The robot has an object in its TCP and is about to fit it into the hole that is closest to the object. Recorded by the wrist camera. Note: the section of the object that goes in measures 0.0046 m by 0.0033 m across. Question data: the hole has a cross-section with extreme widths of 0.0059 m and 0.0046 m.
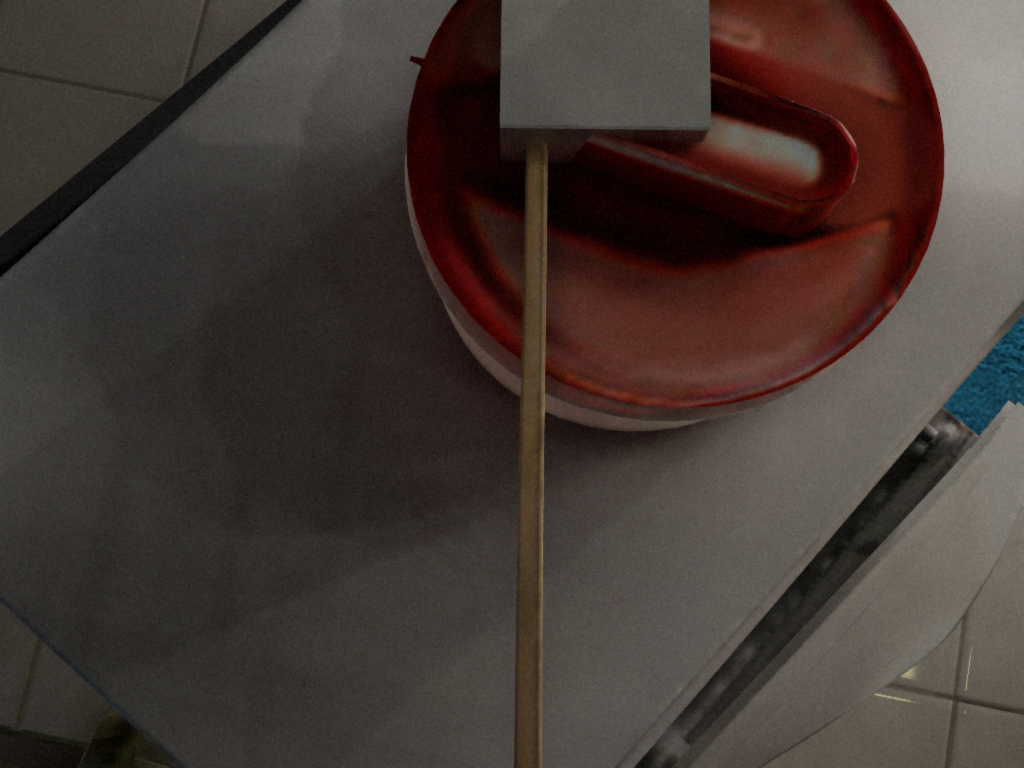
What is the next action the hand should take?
Tilt the object's rear end 8 degrees farther from the camera, pivoting on its leading end. Twist it 7 degrees clockwise, as seen from its rear end. Move the object 6.3 mm farther from the camera. Then push it straight in.
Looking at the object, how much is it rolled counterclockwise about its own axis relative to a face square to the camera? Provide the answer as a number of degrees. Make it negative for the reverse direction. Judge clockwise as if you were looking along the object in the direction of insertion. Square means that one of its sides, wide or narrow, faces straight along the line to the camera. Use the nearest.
6
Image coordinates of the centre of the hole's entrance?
(535, 153)
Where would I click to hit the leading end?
(536, 147)
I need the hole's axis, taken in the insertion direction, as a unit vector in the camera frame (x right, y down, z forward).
[0.01, -0.99, 0.13]
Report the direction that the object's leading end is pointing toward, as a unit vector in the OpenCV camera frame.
[0.02, -0.96, 0.26]
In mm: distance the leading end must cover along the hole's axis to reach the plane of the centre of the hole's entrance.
1.2 mm
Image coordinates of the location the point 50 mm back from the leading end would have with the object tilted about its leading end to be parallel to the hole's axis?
(534, 380)
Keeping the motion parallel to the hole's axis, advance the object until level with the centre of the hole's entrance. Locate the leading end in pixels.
(536, 142)
